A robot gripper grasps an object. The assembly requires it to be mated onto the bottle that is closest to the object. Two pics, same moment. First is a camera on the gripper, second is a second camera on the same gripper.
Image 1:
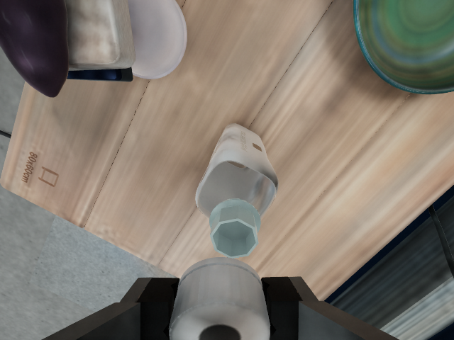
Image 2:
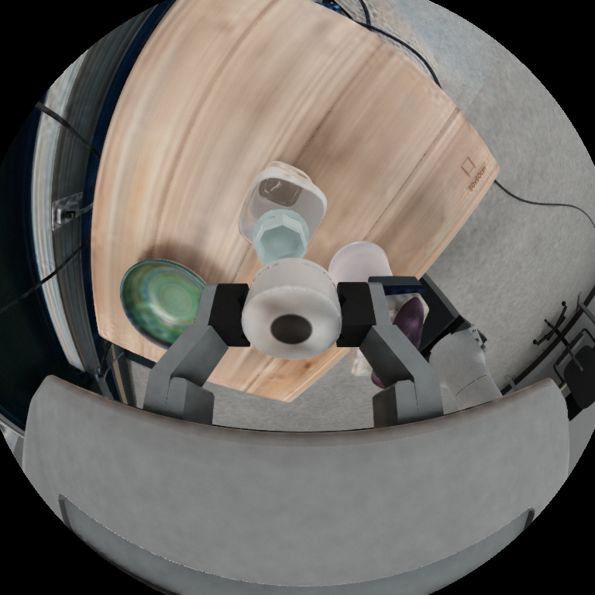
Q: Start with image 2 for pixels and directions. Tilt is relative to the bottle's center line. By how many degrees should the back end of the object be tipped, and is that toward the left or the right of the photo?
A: 4°, toward the right.

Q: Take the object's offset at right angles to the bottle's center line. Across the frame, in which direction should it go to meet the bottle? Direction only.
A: left

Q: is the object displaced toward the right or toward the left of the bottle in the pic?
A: toward the right

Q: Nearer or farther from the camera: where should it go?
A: nearer

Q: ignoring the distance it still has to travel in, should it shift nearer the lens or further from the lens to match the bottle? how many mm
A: nearer the lens, 4 mm
